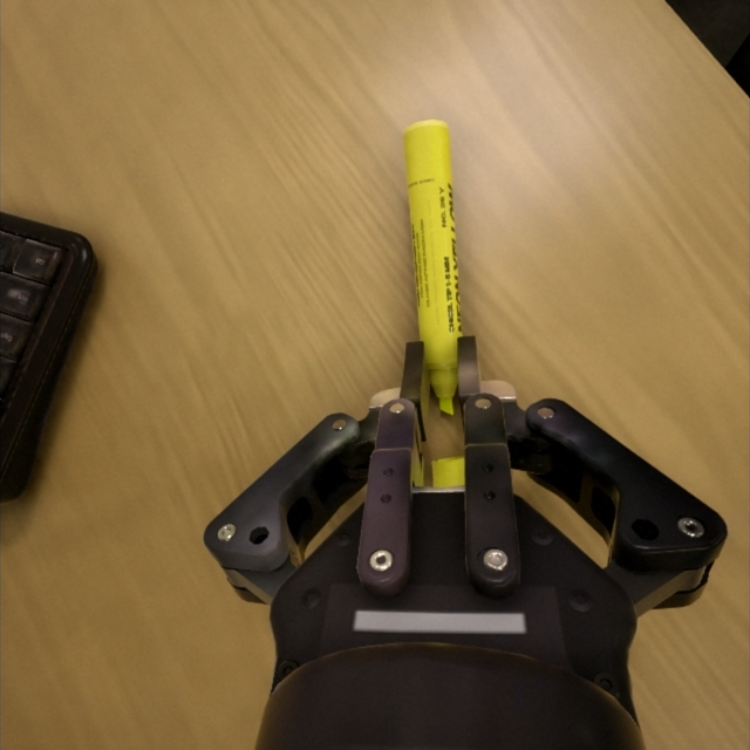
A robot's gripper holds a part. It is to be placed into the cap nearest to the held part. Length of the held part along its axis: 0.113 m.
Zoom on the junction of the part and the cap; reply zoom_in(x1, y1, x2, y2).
zoom_in(360, 290, 540, 470)
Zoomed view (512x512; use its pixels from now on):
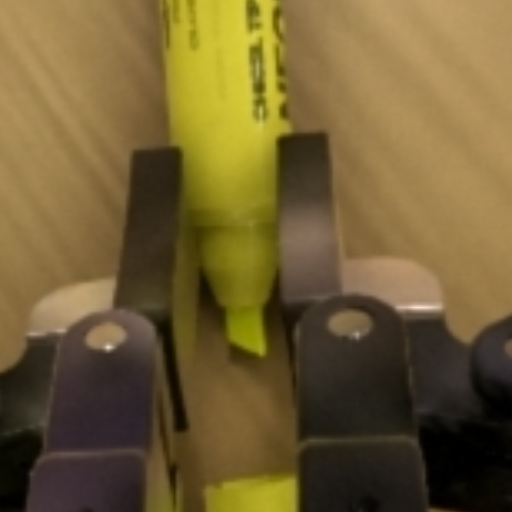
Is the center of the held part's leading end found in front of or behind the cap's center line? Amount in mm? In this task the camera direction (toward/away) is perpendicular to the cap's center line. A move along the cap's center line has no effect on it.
Can't tell exactly from this view: probably between 2.0 mm in front and 24.0 mm behind. I'd look again from closer, or from another side.
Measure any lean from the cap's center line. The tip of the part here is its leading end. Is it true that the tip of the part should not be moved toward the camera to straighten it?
No
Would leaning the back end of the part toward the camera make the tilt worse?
Yes
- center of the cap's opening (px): (256, 481)
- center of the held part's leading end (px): (253, 354)
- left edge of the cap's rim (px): (210, 487)
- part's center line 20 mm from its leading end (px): (243, 217)
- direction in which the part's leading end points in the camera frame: [0.09, 0.99, 0.11]
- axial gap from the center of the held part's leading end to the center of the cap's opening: 17.6 mm
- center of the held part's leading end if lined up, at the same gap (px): (236, 356)
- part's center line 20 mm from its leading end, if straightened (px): (231, 219)
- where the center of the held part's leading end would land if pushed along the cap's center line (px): (273, 476)
